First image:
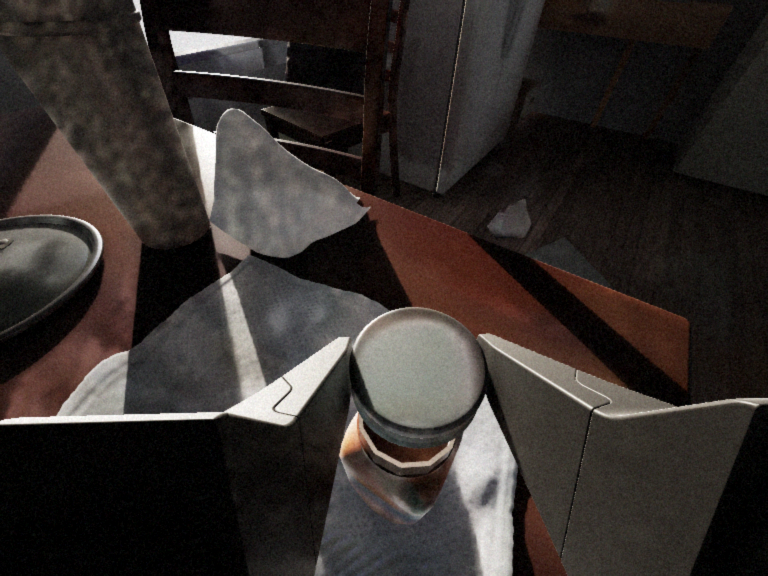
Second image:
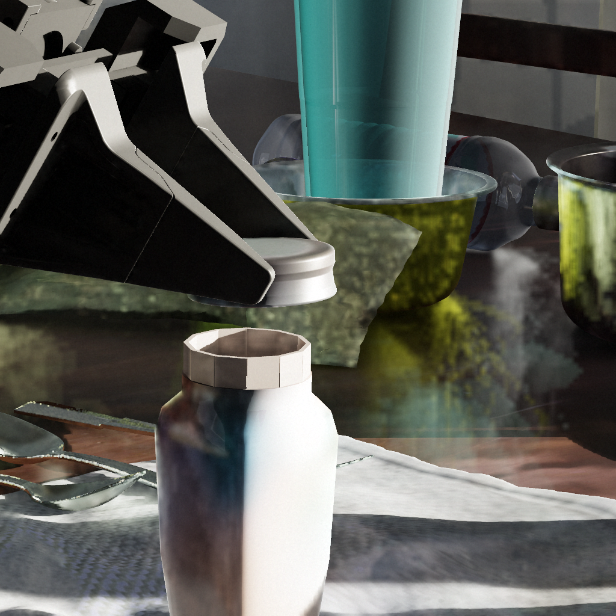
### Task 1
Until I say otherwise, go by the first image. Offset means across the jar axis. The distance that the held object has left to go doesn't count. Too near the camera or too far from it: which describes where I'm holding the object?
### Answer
Too far from it.
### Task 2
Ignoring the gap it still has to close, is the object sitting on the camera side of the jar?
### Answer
No
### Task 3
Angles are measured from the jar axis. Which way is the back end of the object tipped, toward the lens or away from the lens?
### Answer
Toward the lens
